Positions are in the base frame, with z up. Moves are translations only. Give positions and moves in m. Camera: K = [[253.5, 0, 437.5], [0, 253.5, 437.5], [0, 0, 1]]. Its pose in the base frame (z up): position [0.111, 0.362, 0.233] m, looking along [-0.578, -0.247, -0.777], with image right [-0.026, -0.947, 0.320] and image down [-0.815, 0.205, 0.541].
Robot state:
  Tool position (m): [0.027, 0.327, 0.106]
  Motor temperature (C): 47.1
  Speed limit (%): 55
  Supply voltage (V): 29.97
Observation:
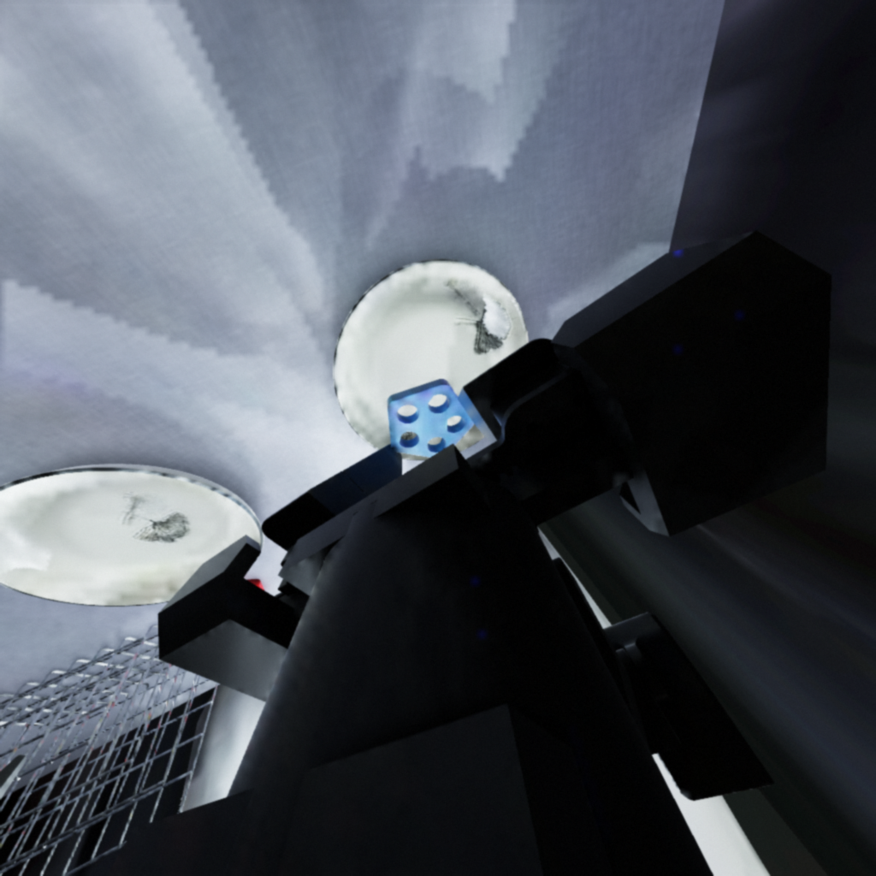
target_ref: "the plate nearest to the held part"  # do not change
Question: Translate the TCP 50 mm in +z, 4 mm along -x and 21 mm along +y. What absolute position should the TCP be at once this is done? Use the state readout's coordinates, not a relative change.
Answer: [0.023, 0.348, 0.156]

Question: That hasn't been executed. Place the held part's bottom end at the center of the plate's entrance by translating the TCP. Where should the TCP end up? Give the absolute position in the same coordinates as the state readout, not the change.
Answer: [0.018, 0.293, 0.034]
